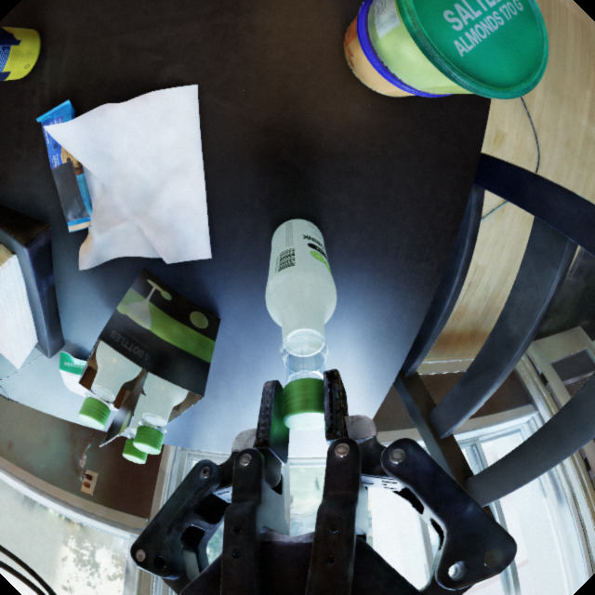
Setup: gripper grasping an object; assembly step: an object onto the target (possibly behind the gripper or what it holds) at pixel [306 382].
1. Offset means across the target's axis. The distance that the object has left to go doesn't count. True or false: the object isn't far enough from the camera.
False

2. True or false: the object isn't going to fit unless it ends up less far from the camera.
True

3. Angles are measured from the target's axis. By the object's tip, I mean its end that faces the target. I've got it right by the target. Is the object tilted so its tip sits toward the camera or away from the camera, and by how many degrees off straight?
Tip toward the camera, 4°

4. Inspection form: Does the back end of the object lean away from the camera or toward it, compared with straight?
The back end leans 4° away from the camera.
